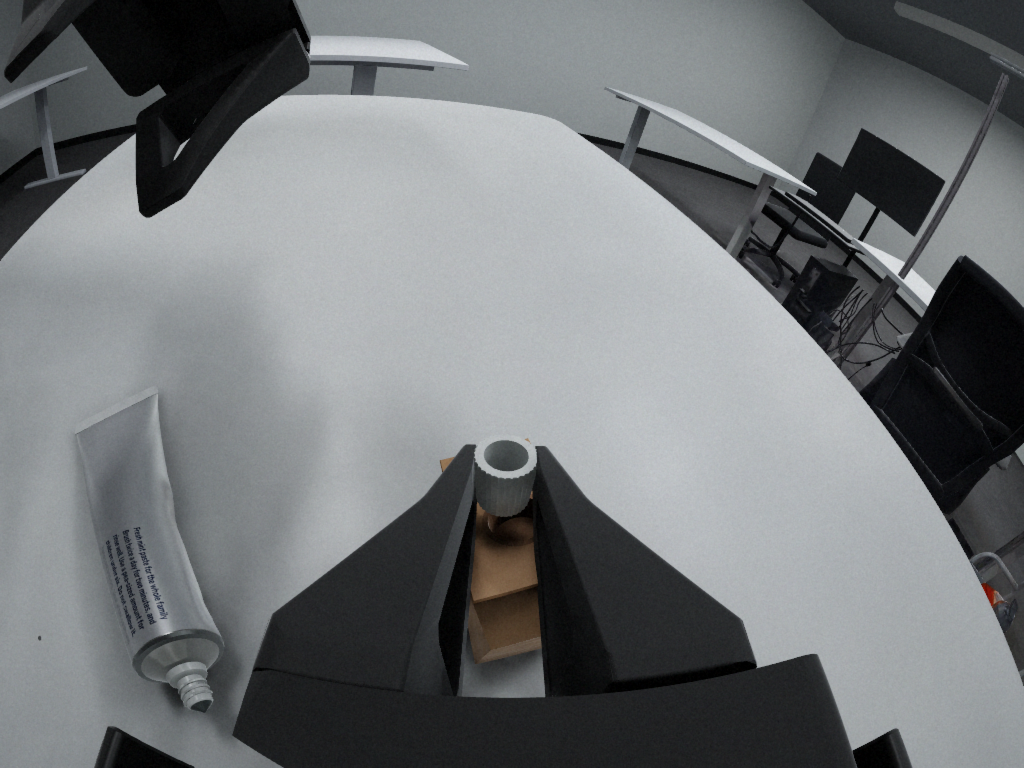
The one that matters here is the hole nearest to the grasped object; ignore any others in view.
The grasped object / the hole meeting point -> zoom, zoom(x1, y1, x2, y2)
zoom(420, 420, 550, 550)
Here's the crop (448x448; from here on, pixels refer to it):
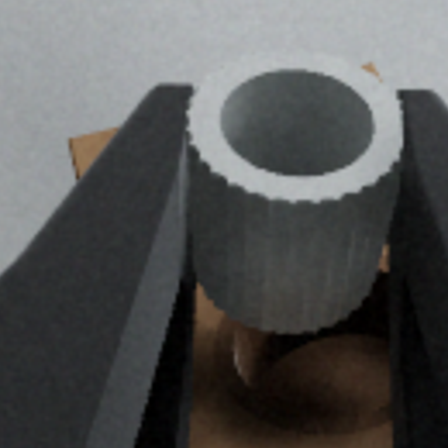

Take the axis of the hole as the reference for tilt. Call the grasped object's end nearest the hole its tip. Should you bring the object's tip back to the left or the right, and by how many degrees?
The right, 10°

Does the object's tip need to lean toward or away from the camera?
It needs to lean toward the camera.

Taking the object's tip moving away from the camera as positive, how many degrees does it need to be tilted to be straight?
-3°

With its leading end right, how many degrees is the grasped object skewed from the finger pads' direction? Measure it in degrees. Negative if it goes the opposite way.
-3

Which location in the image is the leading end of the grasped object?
[284, 268]

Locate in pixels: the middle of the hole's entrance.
[334, 338]

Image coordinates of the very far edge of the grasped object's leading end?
[274, 202]

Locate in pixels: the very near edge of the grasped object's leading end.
[294, 341]

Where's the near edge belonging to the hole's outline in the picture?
[348, 417]

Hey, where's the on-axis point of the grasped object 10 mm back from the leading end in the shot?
[292, 180]

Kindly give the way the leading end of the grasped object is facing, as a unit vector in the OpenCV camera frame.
[-0.07, 0.82, 0.57]

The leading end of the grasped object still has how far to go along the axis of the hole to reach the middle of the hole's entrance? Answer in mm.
8.5 mm

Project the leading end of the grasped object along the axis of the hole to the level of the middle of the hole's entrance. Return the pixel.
[296, 337]
